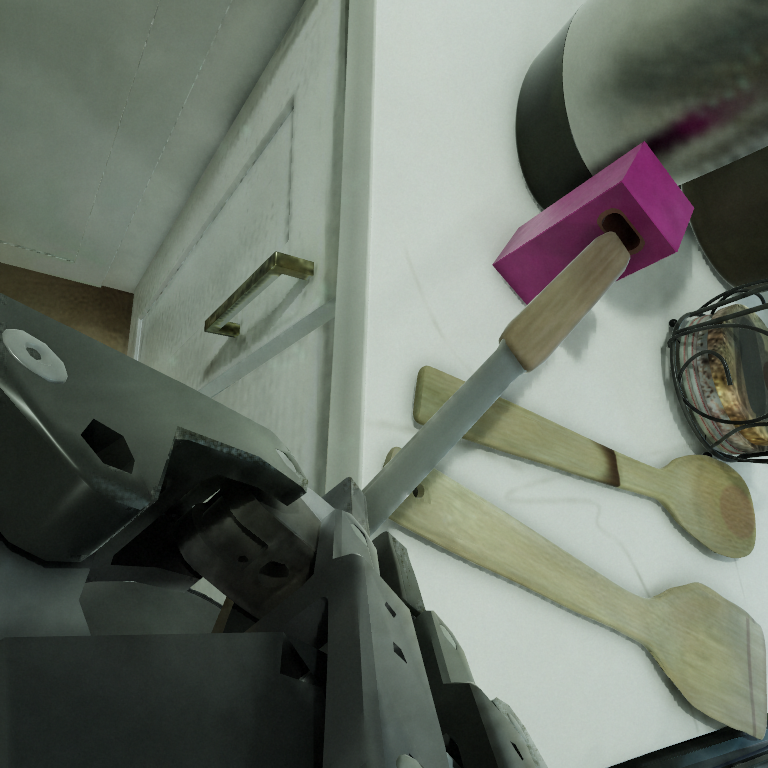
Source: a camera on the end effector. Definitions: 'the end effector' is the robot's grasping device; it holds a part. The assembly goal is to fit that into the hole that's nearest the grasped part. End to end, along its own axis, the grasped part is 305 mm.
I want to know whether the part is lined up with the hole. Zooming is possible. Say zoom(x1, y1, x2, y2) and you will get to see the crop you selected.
zoom(500, 190, 660, 350)
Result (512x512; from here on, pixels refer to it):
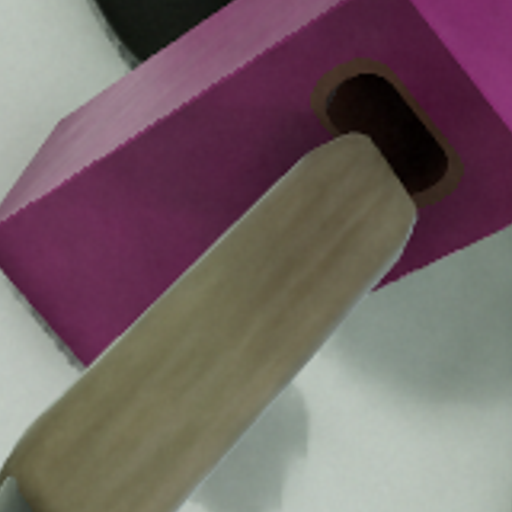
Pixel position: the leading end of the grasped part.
(376, 180)
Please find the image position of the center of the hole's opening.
(386, 135)
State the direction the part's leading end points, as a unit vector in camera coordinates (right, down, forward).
[0.63, -0.55, 0.55]
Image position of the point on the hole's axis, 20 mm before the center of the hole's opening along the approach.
(347, 210)
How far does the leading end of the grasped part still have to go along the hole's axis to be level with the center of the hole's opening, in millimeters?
6 mm
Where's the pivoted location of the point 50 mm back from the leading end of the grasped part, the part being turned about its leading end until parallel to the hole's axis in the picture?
(271, 388)
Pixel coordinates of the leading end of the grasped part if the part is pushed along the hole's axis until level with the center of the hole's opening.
(386, 159)
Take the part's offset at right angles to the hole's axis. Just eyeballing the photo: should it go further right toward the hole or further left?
It should go further left.
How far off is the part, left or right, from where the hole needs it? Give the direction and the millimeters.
2 mm right
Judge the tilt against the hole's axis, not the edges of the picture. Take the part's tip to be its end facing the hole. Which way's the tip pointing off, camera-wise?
Away from the camera.
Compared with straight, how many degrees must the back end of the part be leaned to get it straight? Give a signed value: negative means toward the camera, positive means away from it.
+4°
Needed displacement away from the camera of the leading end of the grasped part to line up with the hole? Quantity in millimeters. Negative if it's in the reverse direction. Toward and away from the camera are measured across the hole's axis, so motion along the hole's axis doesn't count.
-4
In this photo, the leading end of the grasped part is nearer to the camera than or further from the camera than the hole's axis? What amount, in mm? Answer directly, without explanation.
Further, 4 mm
